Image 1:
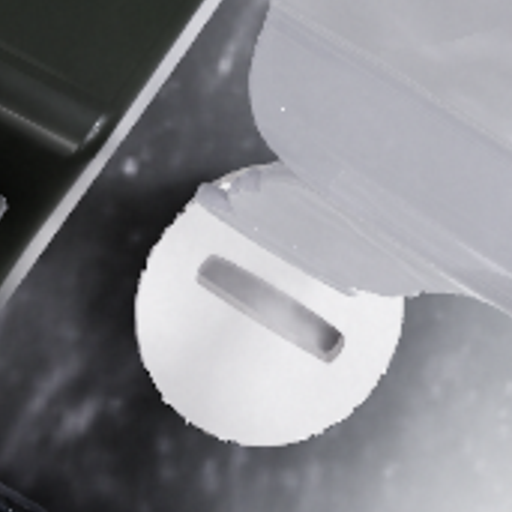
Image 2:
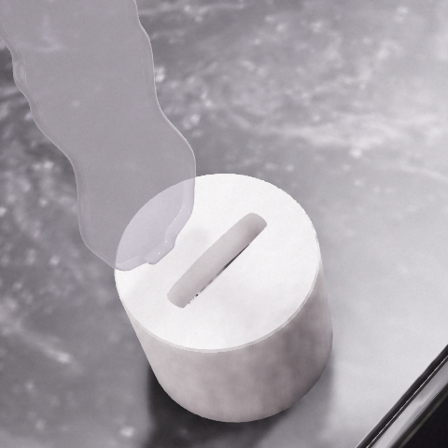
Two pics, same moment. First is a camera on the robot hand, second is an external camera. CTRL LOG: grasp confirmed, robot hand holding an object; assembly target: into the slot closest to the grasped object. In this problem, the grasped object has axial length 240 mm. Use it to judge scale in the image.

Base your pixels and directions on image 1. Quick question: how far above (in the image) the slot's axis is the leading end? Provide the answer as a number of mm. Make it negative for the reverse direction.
+10.8
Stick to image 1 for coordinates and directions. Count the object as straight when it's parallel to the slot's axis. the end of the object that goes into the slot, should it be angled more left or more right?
right
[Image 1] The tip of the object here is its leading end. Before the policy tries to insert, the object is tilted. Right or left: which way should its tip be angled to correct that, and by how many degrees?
Right, 9 degrees
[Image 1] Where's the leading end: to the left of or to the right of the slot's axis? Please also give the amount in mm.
Left, 1.5 mm
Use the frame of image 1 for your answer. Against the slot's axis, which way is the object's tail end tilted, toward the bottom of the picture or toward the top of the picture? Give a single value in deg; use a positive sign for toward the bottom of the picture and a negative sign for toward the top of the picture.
-6
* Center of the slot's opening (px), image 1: (271, 307)
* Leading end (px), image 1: (264, 238)
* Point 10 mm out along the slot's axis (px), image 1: (271, 317)
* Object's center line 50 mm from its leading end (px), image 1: (327, 229)
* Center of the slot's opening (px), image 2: (216, 259)
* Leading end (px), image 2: (161, 256)
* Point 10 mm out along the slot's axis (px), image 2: (208, 232)
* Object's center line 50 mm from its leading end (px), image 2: (82, 62)
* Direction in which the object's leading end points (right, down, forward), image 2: [0.12, 0.54, 0.83]
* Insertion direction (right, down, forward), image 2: [0.03, 0.39, 0.92]
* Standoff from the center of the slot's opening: 1.2 mm
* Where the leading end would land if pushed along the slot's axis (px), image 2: (162, 259)
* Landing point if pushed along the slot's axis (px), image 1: (264, 237)
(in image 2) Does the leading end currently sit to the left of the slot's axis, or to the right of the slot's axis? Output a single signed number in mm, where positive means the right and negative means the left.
-10.3
